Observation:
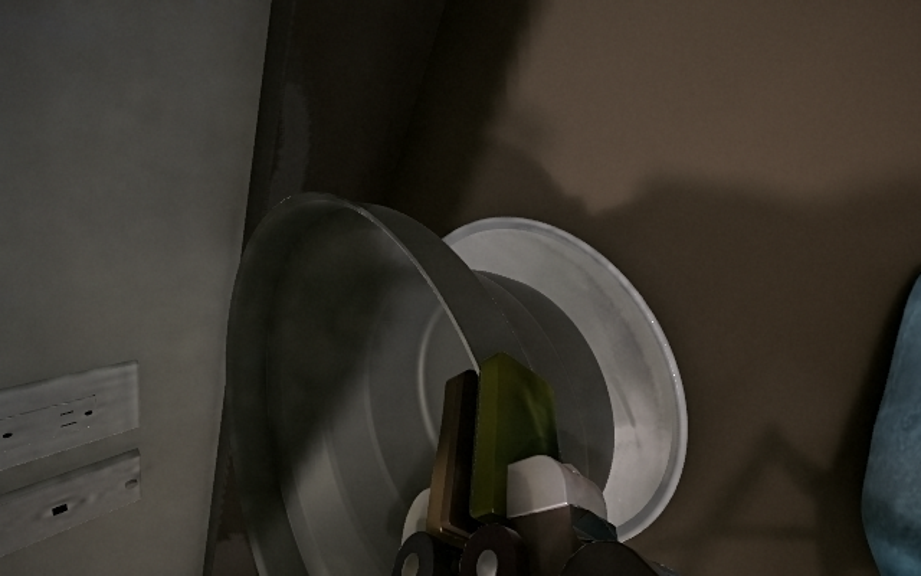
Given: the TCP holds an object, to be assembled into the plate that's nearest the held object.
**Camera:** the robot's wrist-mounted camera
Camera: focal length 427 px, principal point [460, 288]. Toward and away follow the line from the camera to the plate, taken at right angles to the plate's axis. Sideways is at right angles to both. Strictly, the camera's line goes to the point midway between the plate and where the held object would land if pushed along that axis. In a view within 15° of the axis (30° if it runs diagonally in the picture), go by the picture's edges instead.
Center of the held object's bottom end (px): [499, 399]
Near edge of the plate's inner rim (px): [642, 311]
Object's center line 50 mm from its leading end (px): [435, 424]
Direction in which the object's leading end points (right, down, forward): [0.71, -0.07, 0.70]
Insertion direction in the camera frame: [0.68, -0.15, 0.72]
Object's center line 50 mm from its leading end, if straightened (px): [438, 432]
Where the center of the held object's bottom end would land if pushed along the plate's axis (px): [513, 391]
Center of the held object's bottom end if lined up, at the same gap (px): [492, 392]
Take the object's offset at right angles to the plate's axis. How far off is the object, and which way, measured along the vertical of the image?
5 mm toward the bottom
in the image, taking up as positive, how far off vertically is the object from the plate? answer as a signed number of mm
-5 mm
